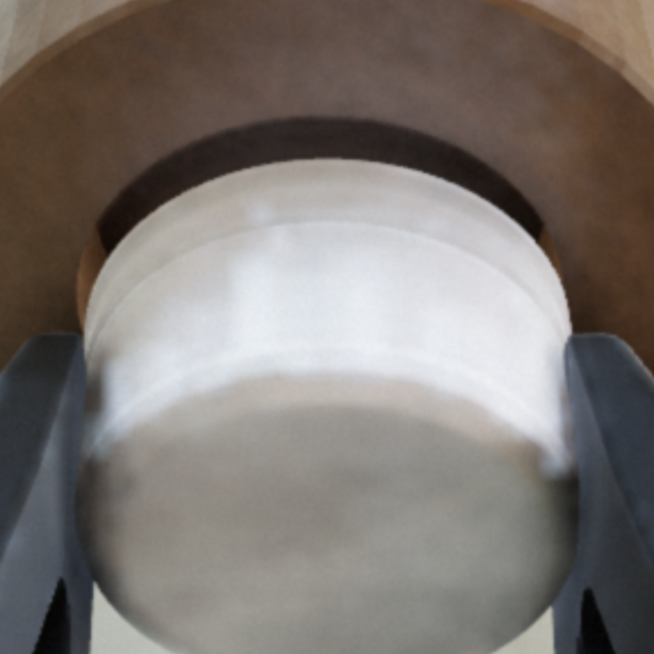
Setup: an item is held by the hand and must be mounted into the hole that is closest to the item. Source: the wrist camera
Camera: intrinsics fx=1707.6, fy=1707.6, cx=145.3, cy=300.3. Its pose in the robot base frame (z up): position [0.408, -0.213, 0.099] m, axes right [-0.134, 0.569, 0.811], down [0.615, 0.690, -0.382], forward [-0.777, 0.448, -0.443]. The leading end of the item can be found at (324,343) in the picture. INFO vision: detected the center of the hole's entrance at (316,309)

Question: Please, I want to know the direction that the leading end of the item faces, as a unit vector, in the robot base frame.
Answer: [-0.99, -0.10, -0.01]
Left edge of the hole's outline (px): (77,308)
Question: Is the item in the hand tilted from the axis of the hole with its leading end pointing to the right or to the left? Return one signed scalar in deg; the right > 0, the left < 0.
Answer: 0
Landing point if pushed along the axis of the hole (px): (324,312)
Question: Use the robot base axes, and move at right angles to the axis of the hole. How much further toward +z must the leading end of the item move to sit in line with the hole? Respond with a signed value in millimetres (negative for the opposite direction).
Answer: -0.3
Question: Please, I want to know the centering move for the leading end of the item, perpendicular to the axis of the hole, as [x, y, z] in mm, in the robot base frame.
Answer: [0.1, -0.5, -0.3]
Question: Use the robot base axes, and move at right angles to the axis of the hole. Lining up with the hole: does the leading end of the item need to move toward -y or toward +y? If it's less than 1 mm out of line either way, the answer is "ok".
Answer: ok
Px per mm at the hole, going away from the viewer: 10.9
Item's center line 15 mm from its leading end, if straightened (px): (324,520)
